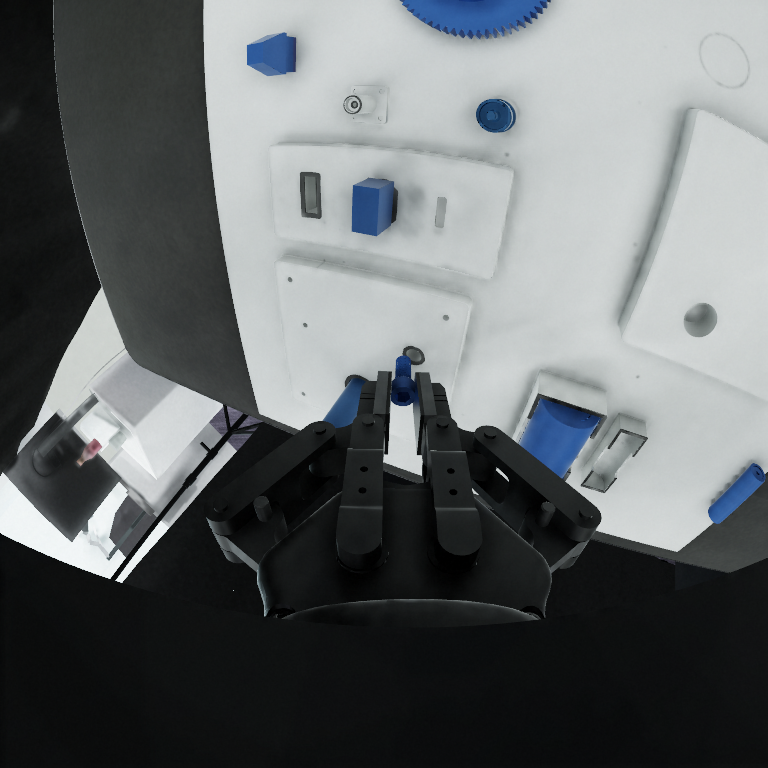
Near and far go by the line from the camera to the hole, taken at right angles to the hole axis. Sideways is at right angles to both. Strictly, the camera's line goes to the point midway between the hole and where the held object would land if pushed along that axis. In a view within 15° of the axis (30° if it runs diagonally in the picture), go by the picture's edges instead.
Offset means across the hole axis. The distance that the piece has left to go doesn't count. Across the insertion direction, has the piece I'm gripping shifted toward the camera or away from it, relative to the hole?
It has shifted away from the camera.

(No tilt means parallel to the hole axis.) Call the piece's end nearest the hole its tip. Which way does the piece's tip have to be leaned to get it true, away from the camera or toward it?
Toward

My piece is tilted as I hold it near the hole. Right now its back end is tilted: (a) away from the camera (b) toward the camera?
b

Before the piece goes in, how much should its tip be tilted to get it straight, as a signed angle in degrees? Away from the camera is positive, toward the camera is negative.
-8.6°

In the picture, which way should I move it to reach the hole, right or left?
right

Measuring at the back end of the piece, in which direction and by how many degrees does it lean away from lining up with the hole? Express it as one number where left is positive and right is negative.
-17.8°

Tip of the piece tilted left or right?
Left

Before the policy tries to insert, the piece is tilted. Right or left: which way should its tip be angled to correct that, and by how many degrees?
Right, 17.8 degrees
